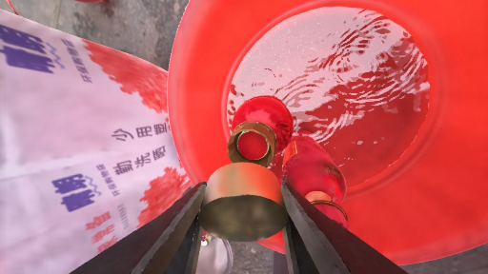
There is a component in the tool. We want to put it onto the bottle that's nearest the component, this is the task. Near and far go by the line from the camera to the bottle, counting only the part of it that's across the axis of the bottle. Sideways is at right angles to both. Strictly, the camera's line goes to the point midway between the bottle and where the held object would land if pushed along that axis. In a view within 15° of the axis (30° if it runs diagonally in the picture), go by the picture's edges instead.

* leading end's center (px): (243, 188)
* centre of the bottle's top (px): (249, 152)
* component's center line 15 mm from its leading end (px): (243, 209)
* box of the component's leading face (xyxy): [207, 161, 279, 208]
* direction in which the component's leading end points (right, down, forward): [0.00, -0.54, 0.84]
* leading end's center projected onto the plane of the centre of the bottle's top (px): (253, 162)
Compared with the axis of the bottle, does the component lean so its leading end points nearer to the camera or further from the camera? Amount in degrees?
9 deg nearer
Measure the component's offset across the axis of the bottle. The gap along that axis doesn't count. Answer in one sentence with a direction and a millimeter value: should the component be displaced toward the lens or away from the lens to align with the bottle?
It should be displaced 8.5 mm toward the lens.
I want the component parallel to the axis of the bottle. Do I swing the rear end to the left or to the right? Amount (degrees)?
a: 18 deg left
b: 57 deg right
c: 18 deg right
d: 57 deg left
a
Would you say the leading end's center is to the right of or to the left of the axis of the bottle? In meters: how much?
0.0068 m right
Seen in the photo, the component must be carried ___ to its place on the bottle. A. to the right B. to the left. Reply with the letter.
B
